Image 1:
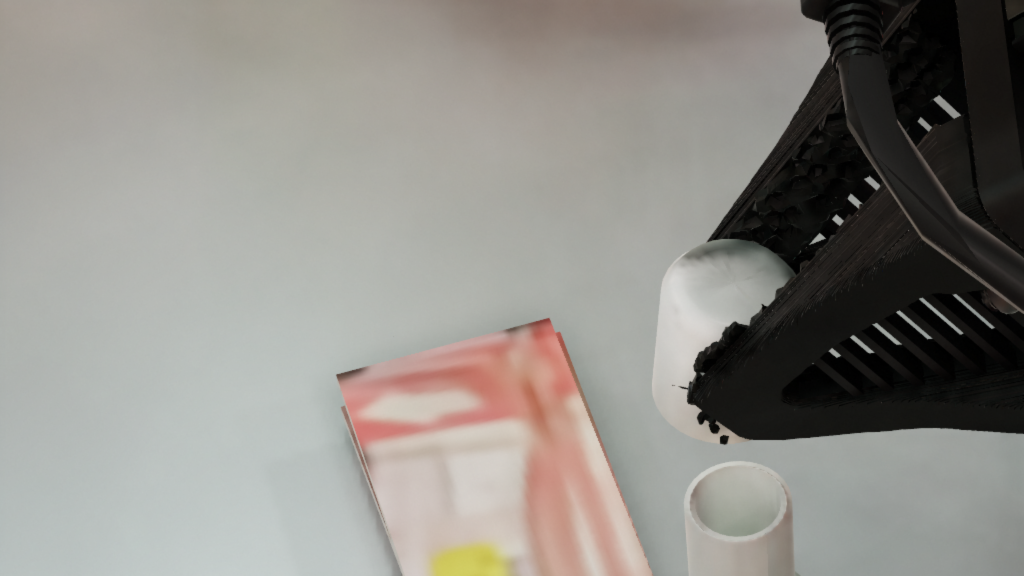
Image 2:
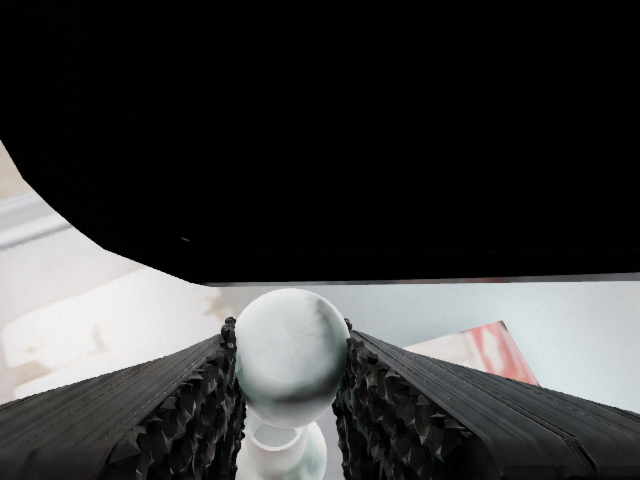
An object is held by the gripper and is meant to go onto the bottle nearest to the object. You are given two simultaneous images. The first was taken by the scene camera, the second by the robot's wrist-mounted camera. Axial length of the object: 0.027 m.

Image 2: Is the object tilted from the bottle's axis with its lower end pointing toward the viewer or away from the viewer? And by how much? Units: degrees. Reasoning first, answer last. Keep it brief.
Lower end at [289, 376]
20 mm back along its center line: [290, 350]
If it were straight, that would be at [291, 340]
The difference has a component of 10.1 px toward the viewer
At about 4.56 px/mm, that's 10.1 / 4.56 = 2.2 mm
Its tail end leans asin(2.2 / 20) = 6° that way, so its lower end points away from the viewer
=> Away, 6°

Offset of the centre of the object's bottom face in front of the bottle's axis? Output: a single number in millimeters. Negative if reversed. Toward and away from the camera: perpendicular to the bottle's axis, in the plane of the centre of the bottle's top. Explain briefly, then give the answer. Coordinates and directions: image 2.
Image 2: lower end at [289, 376], bottle at [275, 418]
Image 1: lower end at [721, 390], bottle at [738, 503]
Let g be the gap along the axis, d the offset away from image 2's camera, and s the offset to the right in image 2
s ≈ 3.3 mm
In image 2 it looks 9.3 mm out along the axis: 0.29 g + 0.96 d - 0.04 s = 9.3
In image 1 it looks 19.2 mm out along the axis: 0.63 g + 0.02 d + 0.78 s = 19.2
Solving: g = 26.3 mm, d = 1.9 mm
=> -1.9

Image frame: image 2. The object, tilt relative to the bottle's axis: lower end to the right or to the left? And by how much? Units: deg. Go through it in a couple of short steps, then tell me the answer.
Lower end at [289, 376]
20 mm back along its center line: [290, 350]
If it were straight, that would be at [291, 340]
The difference has a component of 0.7 px to the left
At about 4.91 px/mm, that's 0.7 / 4.91 = 0.1 mm
Its tail end leans asin(0.1 / 20) = 0° that way
=> 0°
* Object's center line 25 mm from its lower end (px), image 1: [732, 292]
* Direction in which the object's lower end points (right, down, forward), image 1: [-0.03, 0.66, 0.75]
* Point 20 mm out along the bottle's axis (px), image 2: [275, 393]
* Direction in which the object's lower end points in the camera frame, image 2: [-0.07, 0.50, 0.86]
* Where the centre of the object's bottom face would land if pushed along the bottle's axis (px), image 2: [287, 412]
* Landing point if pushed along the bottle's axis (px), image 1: [727, 488]

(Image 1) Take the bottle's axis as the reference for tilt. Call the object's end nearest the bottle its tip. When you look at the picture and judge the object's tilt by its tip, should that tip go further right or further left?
The tip should go further right.

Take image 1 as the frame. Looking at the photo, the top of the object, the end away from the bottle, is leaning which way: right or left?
right
